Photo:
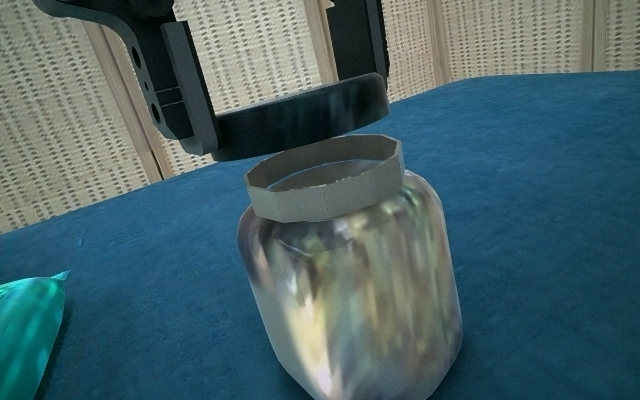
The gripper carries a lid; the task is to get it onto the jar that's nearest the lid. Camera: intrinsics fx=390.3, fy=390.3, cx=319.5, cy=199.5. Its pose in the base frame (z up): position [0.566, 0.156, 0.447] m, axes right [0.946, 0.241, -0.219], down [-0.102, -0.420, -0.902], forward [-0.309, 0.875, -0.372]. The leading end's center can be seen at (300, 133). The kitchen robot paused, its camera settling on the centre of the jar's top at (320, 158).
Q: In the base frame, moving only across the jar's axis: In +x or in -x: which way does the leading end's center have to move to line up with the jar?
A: +x

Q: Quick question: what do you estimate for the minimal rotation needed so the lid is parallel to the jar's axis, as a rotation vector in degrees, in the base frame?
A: [5, 4, 0]

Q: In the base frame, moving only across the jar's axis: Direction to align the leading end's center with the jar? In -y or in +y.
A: +y

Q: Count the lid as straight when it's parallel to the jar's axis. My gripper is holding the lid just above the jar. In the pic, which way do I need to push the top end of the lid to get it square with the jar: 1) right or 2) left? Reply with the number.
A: 1

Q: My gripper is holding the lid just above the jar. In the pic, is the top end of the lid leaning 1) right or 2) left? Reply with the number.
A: 2

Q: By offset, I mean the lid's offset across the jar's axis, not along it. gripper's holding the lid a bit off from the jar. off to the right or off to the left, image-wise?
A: to the left

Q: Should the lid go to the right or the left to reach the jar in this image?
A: The right

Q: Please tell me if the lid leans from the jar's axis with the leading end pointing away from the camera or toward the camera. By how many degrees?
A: Toward, 5°

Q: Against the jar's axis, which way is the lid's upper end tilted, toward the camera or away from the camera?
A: Away

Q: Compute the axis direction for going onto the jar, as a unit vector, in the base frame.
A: [0.00, 0.00, -1.00]

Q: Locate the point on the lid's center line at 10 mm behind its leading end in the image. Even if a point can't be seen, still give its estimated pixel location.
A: (293, 107)

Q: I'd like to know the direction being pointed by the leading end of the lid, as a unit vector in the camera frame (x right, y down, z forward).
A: [0.26, 0.92, 0.28]

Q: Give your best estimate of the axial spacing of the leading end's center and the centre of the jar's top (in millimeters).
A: 11.0 mm

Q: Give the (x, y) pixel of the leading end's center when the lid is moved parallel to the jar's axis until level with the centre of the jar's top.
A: (307, 161)

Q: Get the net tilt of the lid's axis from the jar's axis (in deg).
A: 6°
